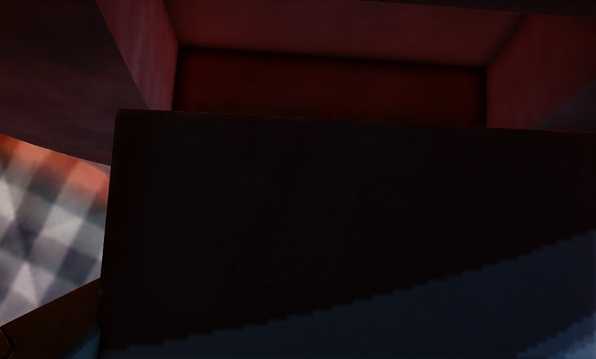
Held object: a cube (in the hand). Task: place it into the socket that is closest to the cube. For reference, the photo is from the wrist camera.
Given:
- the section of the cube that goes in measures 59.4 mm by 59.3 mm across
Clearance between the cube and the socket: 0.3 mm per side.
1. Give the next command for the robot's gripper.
Tilt the cube's back end 2.5° nearer to the camera, pivoting on its leading end. Move the cube 13.8 mm nearer to the camera. Then guide it straight in.
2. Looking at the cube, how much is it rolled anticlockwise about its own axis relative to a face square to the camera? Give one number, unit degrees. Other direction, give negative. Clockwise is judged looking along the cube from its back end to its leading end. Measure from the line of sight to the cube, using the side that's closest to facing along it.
-4.8
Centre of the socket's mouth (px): (342,100)
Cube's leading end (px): (335,168)
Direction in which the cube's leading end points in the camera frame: [0.05, -0.98, 0.18]
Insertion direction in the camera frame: [0.07, -0.97, 0.22]
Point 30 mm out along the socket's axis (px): (331,309)
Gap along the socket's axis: 6.7 mm
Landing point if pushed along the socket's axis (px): (337,128)
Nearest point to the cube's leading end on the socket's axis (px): (340,144)
